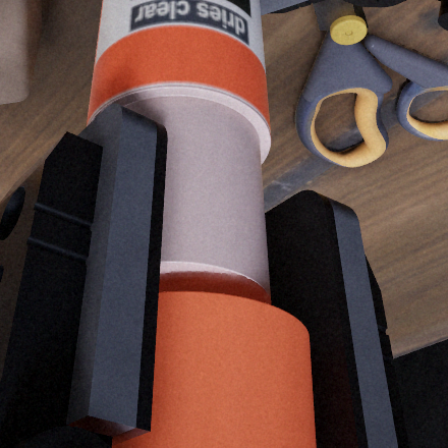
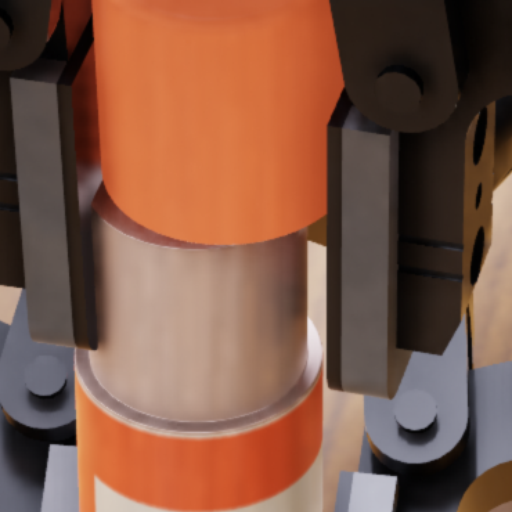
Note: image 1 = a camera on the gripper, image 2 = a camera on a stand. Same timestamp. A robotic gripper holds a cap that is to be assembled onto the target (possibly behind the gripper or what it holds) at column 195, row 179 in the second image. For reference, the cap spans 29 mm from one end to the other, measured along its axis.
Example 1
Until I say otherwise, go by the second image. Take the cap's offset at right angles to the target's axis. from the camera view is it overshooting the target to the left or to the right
to the right
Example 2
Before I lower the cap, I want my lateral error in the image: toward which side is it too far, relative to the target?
The right.
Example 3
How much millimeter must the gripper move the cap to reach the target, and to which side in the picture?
3.6 mm to the left
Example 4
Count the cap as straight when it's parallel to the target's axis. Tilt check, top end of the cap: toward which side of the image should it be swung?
Right
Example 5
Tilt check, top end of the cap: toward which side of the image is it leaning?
Left
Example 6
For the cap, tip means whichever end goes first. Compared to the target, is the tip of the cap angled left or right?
Right.
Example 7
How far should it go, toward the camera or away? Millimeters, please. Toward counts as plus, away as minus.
-1.1 mm
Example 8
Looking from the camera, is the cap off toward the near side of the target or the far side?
Near side
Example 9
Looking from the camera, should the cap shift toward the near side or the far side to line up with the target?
Far side
